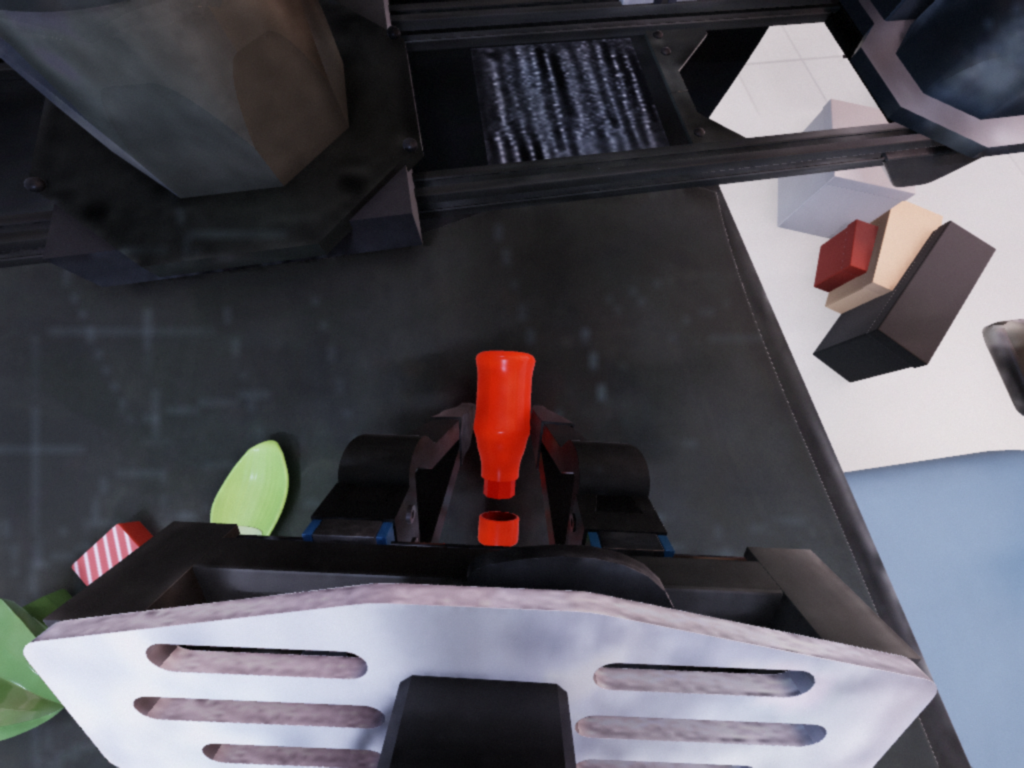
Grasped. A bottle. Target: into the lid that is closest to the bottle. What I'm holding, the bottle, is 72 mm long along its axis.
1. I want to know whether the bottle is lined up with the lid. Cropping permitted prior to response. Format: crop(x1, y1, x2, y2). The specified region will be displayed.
crop(430, 380, 590, 540)
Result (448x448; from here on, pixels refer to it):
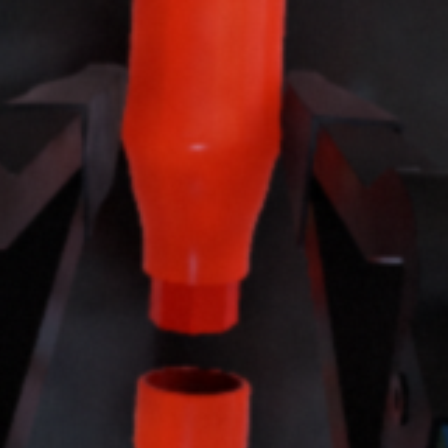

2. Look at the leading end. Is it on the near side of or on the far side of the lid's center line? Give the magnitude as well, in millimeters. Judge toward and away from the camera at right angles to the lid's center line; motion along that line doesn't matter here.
near side, 1.5 mm

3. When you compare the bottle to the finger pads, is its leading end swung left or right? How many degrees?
left, 0.8 degrees

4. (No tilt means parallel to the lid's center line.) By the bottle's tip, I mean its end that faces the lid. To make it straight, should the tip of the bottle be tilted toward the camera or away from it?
The tip should be tilted 7.4° toward the camera.

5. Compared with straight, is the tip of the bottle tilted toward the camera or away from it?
The tip is tilted 7.4° away from the camera.
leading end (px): [193, 319]
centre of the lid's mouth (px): [194, 381]
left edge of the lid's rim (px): [145, 378]
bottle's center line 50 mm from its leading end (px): [207, 44]
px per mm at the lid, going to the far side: 1.4
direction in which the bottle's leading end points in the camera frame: [-0.05, 1.00, -0.02]

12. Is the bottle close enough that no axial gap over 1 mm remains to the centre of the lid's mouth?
no
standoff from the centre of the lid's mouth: 10.9 mm
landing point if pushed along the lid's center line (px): [189, 383]
